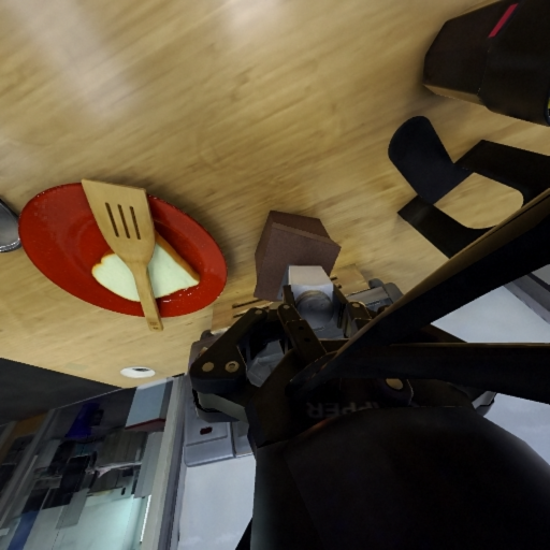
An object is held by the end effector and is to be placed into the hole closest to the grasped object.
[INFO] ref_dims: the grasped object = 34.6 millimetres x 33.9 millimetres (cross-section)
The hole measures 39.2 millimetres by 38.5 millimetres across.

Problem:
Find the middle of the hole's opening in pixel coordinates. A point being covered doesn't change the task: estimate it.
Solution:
[300, 286]

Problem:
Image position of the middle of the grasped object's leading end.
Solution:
[304, 280]

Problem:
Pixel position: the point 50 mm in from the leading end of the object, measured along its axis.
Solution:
[311, 302]

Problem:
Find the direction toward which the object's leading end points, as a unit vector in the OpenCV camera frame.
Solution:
[0.02, -0.34, 0.94]

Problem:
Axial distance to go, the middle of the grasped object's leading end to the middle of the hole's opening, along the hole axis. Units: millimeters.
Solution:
Hard to tell at this size: probably 11 to 36 mm. A closer look would settle it.

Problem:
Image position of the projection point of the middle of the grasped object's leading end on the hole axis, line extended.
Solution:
[302, 294]

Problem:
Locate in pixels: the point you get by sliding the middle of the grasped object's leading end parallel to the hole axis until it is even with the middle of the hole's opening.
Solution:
[302, 274]

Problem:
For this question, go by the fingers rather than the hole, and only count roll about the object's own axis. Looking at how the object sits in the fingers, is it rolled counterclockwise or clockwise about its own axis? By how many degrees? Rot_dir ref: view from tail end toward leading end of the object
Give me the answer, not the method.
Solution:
counterclockwise, 0.3 deg

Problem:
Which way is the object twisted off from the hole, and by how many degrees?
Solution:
Counterclockwise, 16.1°

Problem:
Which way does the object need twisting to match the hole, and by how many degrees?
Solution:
Clockwise, 16.1°

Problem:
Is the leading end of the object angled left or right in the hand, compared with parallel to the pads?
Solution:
right

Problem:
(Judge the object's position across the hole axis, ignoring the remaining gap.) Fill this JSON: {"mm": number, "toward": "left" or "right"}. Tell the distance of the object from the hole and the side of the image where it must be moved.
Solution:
{"mm": 5.6, "toward": "left"}

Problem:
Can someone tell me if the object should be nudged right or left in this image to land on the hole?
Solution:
It should be nudged left.

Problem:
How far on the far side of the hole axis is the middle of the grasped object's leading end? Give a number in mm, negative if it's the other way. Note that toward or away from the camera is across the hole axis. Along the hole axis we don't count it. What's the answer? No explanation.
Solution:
-15.0

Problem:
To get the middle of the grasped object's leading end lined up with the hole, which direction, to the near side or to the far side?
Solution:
far side

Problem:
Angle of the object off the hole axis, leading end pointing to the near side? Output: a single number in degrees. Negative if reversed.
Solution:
-1.5
